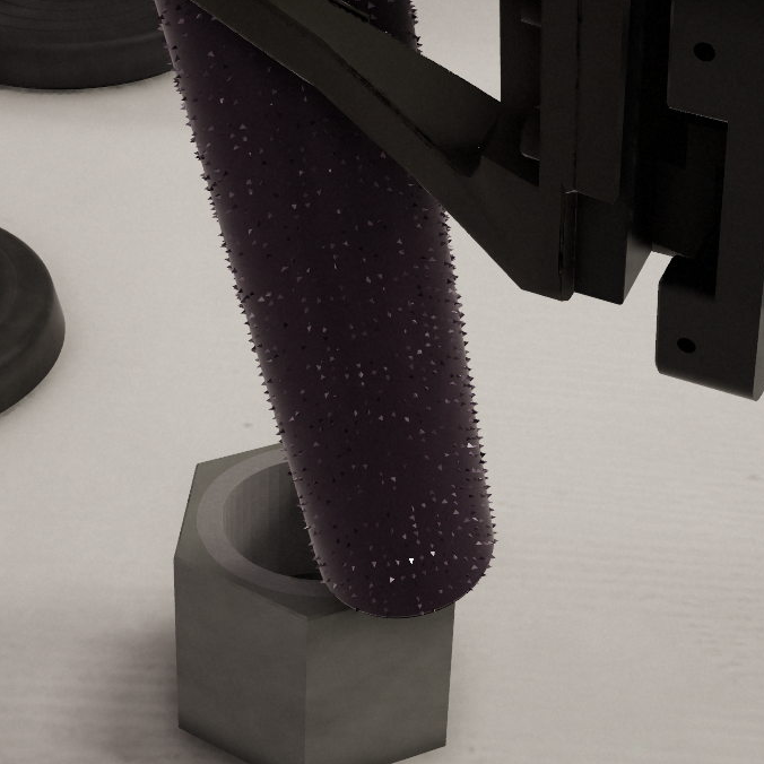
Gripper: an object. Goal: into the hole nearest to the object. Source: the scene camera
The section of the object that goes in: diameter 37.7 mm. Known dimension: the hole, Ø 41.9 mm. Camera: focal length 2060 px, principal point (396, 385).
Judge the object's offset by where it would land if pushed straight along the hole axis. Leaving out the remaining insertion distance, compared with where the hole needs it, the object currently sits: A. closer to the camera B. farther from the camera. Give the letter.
A
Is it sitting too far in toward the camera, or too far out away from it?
Too far in toward the camera
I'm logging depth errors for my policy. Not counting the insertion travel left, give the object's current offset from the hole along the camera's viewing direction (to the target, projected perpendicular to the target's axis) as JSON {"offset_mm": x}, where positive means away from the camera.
{"offset_mm": -21}
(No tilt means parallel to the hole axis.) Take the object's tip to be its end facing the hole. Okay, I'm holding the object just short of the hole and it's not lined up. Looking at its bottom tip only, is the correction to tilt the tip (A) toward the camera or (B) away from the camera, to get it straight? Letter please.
A
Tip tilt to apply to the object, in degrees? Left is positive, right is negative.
+11°
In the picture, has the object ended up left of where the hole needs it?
No
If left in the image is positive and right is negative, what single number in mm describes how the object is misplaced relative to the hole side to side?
-17 mm
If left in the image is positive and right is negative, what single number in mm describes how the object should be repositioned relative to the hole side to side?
+17 mm
